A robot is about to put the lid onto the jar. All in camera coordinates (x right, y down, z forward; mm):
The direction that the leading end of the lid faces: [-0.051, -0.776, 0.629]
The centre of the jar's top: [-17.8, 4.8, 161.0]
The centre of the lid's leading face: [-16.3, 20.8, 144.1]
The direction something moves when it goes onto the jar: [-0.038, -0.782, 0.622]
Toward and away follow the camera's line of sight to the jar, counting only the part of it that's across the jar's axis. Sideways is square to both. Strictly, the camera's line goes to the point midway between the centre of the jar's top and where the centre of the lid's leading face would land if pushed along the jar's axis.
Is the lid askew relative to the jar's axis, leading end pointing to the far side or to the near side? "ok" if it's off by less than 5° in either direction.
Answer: ok
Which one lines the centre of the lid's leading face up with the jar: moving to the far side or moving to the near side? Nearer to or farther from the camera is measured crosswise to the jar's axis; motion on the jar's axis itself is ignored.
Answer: Far side
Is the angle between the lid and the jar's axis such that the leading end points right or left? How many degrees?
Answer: Left, 1°
